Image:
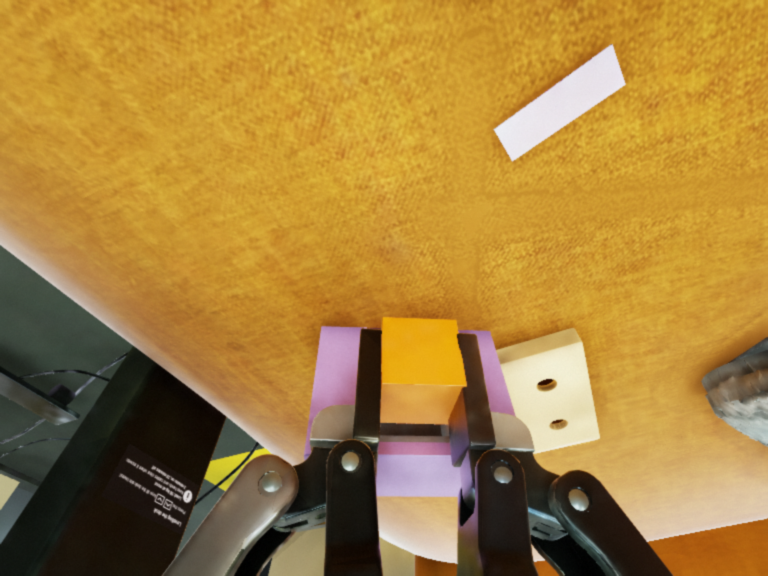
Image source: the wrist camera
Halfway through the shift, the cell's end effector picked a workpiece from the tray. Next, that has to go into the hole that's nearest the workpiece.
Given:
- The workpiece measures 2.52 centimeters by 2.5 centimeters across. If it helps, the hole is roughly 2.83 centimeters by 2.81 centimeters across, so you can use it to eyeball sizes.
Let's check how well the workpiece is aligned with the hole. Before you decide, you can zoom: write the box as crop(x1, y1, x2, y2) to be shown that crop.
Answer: crop(350, 300, 520, 470)
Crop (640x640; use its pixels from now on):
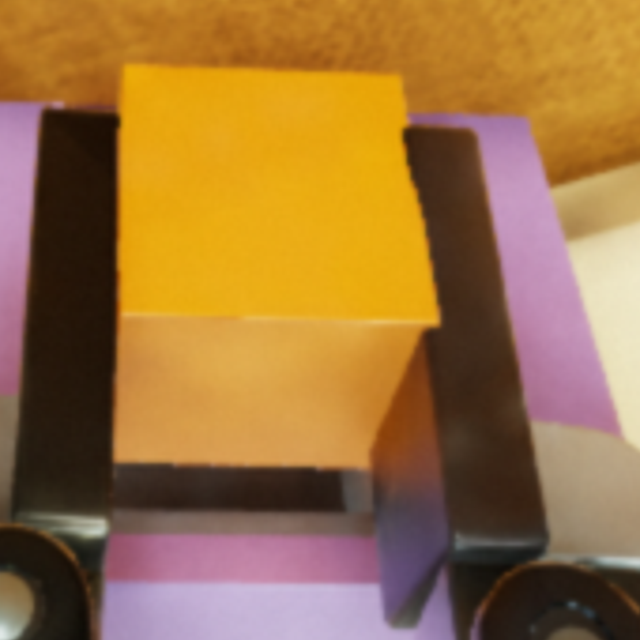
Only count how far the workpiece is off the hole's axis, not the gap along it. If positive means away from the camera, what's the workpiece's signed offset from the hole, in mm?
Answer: -4 mm
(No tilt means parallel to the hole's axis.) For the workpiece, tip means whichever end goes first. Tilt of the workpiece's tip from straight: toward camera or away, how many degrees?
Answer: Away, 5°
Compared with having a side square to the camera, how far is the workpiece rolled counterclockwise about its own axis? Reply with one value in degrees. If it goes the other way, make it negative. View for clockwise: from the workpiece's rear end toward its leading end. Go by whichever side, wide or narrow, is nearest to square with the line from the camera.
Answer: 13
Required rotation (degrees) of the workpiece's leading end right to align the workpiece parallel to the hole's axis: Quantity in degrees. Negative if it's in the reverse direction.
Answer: 1
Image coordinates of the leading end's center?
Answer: (237, 340)
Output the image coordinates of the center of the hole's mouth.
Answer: (226, 383)
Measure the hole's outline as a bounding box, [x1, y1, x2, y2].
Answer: [90, 269, 382, 513]
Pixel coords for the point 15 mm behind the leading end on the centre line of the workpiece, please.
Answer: (256, 253)
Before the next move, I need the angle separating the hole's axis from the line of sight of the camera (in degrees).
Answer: 34
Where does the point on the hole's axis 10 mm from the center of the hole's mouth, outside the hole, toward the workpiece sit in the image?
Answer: (237, 325)
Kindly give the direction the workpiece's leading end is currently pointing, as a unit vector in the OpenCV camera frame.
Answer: [-0.06, 0.69, 0.72]
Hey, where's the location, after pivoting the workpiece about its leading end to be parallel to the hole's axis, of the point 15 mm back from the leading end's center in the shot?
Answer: (255, 240)
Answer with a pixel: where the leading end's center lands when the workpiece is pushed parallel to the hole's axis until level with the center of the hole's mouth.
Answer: (223, 418)
